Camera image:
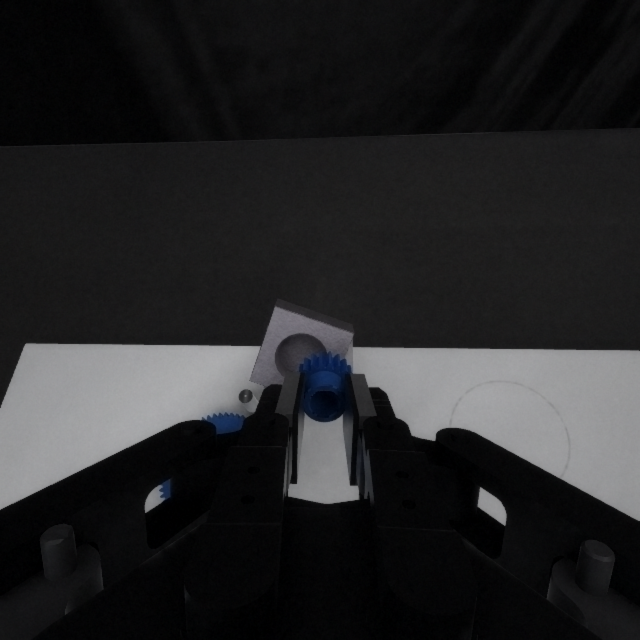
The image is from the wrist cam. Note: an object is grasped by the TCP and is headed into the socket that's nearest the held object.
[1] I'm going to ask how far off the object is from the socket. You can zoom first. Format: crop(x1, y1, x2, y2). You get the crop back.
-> crop(230, 290, 400, 460)
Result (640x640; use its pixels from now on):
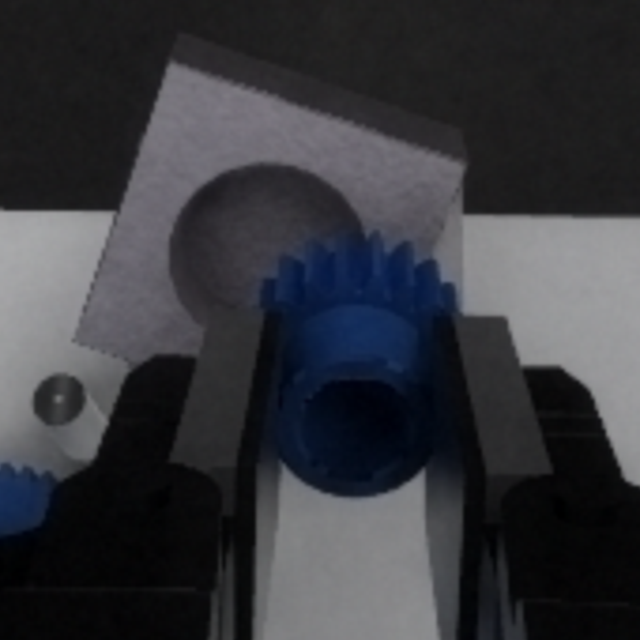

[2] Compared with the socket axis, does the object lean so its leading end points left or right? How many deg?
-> 0°

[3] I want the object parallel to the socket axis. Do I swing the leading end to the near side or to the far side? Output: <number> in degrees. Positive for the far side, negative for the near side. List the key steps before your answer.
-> Leading end at (356, 326)
20 mm back along its center line: (356, 427)
If it were straight, that would be at (358, 406)
The difference has a component of 21.6 px to the far side
At about 9.95 px/mm, that's 21.6 / 9.95 = 2.2 mm
Its rear end leans asin(2.2 / 20) = 6° that way, so its leading end points to the near side
Final answer: 6

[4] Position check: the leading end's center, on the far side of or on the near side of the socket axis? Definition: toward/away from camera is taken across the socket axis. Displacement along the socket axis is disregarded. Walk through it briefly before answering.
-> Leading end at (356, 326), socket at (268, 259)
Gap along the axis ≈ 21.7 mm
Pushed straight in, it lands at (354, 256)
Its miss has a component of 6.7 px to the near side
Scale that way ≈ 8.1 px/mm
Offset = 6.7 / 8.1 = 0.8 mm
Final answer: Near side

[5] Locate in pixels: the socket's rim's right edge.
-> (368, 264)

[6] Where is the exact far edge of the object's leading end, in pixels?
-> (350, 419)

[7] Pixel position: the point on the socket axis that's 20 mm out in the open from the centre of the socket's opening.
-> (260, 322)

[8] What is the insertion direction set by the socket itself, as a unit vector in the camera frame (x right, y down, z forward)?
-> [0.00, -0.25, 0.97]

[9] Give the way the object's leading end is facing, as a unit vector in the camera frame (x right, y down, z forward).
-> [0.01, -0.35, 0.94]

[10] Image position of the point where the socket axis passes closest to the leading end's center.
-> (259, 328)

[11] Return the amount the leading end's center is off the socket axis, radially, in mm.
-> 10.1
